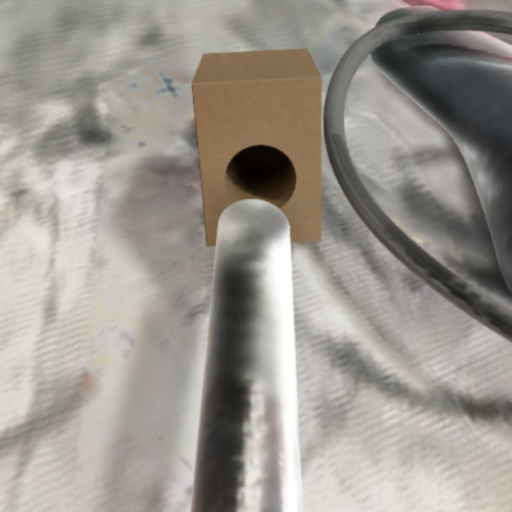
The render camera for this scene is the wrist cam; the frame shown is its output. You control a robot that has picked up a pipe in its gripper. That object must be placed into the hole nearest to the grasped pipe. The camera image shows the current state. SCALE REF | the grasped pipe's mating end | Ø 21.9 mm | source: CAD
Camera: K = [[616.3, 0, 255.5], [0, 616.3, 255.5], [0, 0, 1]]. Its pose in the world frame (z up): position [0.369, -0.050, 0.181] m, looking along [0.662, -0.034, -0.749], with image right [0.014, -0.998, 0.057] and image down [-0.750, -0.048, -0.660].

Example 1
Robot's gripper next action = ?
Swing the pipe's back end 14 degrees to the near side, pivoting on its leading end. Move the pipe 2 mm right and 9 mm to the near side. Then push it straight in.
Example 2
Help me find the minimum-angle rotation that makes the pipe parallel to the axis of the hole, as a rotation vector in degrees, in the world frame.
[0, 14, 0]
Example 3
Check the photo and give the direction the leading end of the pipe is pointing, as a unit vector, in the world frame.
[0.99, -0.01, -0.13]
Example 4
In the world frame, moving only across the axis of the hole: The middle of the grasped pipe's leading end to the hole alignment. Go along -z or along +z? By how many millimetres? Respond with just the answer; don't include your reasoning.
+z, 8 mm
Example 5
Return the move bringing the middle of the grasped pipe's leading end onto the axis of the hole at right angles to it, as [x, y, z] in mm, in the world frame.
[3.2, -1.7, 8.2]
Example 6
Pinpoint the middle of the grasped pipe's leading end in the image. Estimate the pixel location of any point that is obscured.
[253, 226]
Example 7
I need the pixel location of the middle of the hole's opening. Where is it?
[260, 180]
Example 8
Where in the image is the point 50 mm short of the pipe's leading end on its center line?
[250, 355]
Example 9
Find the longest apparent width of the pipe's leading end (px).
71 px
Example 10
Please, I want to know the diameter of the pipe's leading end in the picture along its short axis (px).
57 px
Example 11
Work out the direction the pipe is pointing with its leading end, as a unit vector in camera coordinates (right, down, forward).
[0.01, -0.66, 0.76]
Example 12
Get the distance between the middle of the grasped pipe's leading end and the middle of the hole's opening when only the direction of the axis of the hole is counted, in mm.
17 mm
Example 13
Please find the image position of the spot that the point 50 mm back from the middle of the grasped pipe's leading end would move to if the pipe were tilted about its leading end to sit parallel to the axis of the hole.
[254, 317]
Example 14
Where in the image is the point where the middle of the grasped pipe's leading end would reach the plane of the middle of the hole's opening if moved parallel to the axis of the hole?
[253, 205]
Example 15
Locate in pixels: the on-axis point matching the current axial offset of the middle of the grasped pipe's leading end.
[261, 200]
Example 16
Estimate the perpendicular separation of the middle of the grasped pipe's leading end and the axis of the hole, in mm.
9 mm
